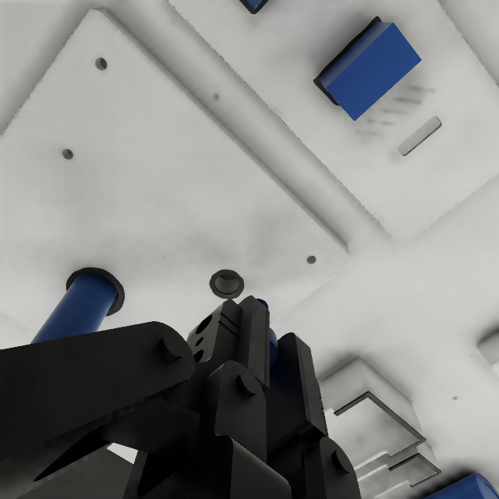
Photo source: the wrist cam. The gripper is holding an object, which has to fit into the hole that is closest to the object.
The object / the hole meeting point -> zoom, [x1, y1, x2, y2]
[170, 220, 300, 350]
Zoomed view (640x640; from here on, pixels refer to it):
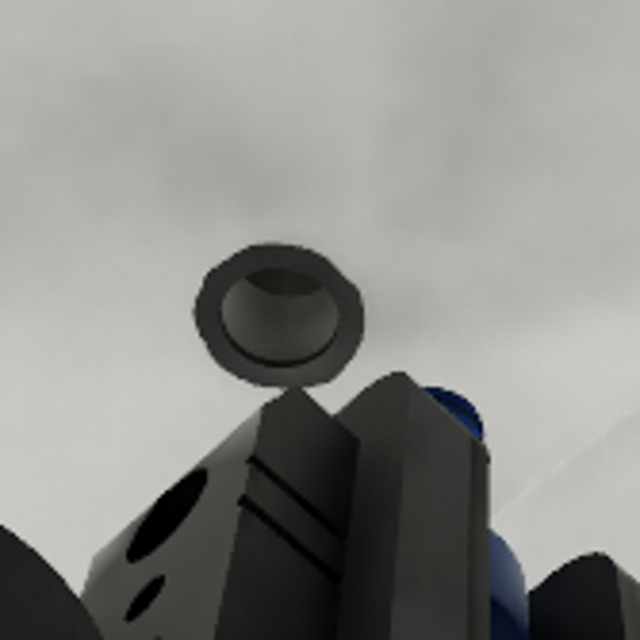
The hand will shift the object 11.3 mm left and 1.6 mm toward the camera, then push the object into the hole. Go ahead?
Not yet. Swing the object's back end 6.7° away from the camera, pivoting on its leading end. Then make that move, and guide it straight in.
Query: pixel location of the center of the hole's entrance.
(279, 318)
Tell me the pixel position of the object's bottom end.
(428, 431)
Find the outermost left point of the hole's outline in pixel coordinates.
(219, 314)
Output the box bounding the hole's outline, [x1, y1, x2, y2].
[220, 268, 338, 368]
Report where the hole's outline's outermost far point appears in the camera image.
(276, 368)
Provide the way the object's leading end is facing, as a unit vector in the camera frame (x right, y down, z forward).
[0.02, -0.37, 0.93]
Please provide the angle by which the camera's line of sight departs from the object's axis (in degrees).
29.1
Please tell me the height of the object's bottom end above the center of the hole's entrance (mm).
10.6
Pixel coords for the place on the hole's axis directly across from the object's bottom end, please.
(268, 401)
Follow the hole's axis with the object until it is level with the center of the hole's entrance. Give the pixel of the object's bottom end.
(429, 347)
